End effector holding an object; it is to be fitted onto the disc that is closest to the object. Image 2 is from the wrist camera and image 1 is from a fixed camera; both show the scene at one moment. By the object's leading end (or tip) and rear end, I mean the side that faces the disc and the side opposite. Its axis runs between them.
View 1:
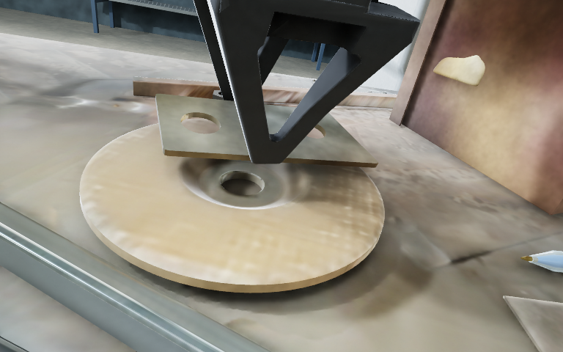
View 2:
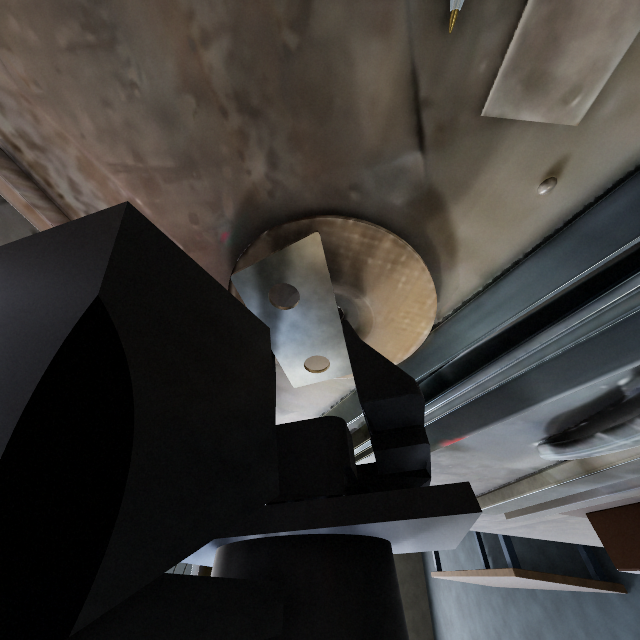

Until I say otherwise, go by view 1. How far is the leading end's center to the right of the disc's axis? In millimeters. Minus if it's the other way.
9.0
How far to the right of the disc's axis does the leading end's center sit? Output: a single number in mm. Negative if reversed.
9.0
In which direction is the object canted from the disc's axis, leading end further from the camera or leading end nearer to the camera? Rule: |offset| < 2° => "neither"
further
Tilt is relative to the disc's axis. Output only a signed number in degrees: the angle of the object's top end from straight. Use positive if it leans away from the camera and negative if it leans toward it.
-8.2
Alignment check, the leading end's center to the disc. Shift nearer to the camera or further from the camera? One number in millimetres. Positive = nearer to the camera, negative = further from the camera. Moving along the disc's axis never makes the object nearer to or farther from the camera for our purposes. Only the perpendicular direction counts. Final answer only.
15.2
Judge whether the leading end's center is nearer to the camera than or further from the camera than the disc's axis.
further
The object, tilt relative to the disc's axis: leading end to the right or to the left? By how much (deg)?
5.7° left
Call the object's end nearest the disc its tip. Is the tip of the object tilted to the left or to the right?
The tip is tilted to the left.
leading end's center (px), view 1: [267, 133]
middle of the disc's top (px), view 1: [244, 170]
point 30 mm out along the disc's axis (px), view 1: [252, 115]
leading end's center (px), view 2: [303, 325]
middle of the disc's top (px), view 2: [327, 321]
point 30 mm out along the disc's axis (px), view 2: [323, 354]
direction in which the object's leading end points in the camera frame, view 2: [-0.04, -0.61, 0.80]
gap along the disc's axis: 15.6 mm
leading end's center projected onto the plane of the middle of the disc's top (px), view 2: [306, 310]
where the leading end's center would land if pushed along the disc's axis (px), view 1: [263, 159]
